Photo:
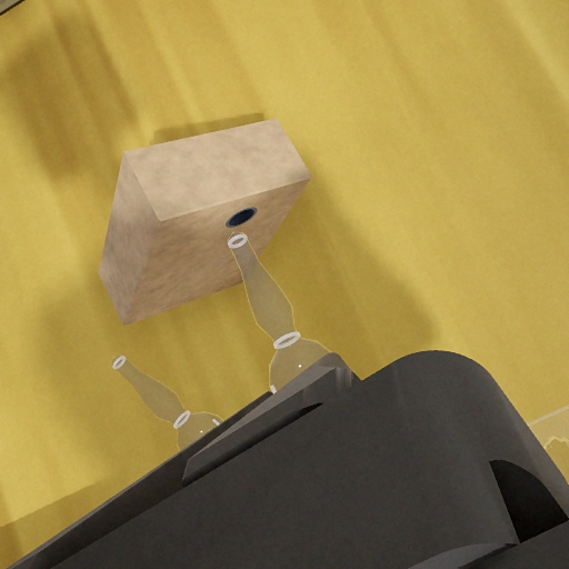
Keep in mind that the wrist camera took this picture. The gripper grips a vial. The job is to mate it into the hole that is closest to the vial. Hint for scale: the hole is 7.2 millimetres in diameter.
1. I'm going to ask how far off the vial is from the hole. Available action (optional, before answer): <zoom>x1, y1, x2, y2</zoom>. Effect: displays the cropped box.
<zoom>160, 200, 350, 390</zoom>
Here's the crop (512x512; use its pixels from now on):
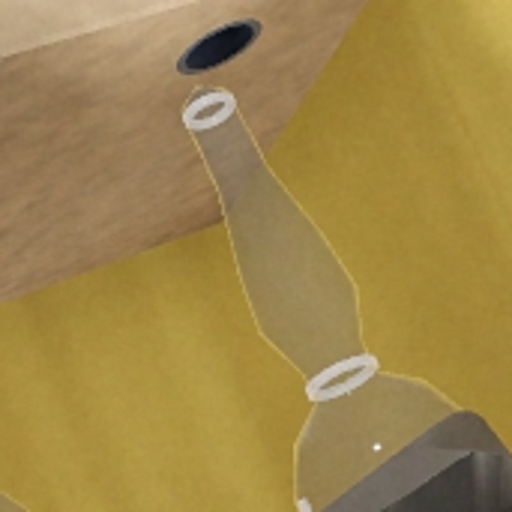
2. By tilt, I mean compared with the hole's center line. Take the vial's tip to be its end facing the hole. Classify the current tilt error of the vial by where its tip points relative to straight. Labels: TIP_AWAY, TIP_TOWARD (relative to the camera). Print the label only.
TIP_AWAY
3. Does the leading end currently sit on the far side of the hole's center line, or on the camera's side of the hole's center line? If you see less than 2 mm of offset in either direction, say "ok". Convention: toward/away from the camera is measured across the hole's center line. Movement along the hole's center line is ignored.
far side
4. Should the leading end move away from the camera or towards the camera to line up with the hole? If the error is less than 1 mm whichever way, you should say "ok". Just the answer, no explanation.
towards
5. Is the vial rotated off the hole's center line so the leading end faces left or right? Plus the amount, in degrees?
right, 2 degrees
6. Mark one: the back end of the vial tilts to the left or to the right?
left
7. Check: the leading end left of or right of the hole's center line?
left
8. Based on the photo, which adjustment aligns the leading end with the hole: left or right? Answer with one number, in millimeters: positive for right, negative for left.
+3.6
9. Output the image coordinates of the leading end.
(196, 85)
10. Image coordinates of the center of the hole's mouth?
(219, 47)
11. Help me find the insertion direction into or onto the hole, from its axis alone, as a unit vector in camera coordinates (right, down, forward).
[-0.47, -0.85, 0.24]
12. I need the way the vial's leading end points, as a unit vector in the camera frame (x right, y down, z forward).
[-0.43, -0.82, 0.38]
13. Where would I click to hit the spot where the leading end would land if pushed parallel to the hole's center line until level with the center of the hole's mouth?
(191, 75)
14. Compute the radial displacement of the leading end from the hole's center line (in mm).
4.6 mm
